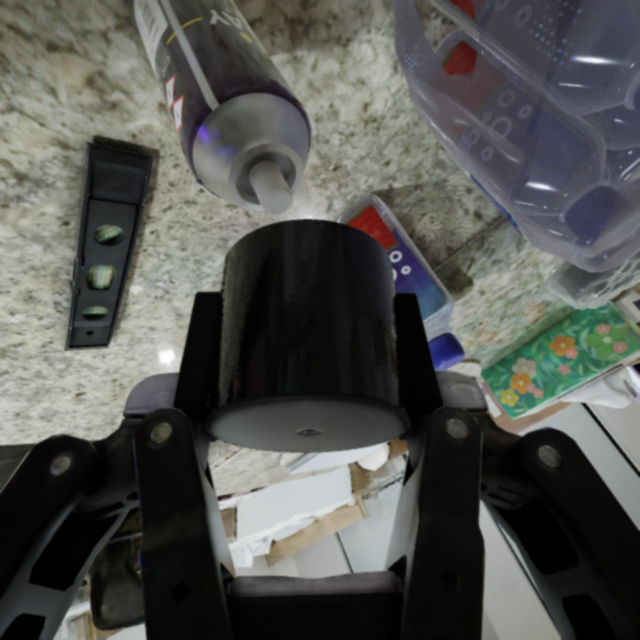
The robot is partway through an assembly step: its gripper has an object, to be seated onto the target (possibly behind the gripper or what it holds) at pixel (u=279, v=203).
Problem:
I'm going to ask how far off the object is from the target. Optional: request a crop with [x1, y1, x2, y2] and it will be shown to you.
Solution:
[180, 140, 450, 410]
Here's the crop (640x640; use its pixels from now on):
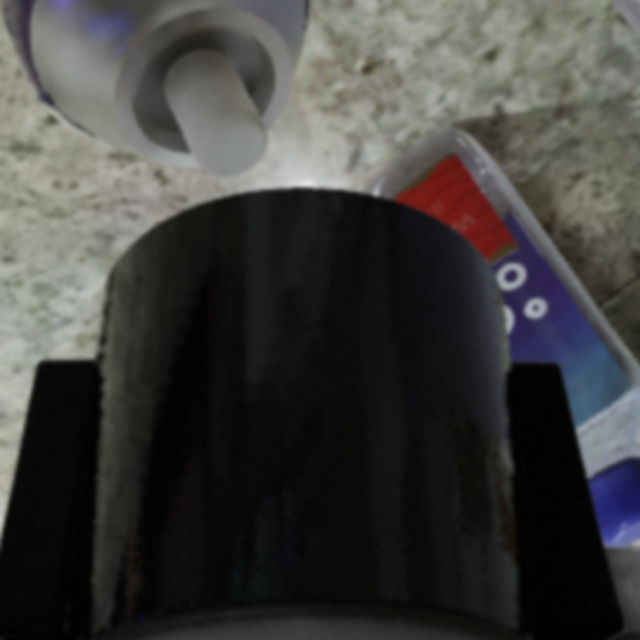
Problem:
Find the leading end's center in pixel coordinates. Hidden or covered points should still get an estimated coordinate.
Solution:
[303, 329]
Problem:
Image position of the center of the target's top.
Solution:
[235, 150]
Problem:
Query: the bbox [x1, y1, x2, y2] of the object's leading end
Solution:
[102, 186, 503, 428]
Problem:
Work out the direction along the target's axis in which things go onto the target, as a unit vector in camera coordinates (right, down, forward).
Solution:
[-0.39, -0.79, 0.47]
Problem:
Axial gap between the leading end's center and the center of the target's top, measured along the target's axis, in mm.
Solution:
37.8 mm
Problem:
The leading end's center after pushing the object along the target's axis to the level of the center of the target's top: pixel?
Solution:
[209, 141]
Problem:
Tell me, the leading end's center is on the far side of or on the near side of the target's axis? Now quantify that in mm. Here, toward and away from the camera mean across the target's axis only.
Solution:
Near side, 4.0 mm
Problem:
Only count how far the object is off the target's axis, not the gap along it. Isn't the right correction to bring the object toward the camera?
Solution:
No
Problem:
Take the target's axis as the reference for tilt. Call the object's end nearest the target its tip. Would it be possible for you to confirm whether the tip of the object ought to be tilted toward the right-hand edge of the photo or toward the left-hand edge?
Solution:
It ought to be tilted toward the left-hand edge.
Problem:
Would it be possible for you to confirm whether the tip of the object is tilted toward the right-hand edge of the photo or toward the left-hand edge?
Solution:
It is tilted toward the right-hand edge.
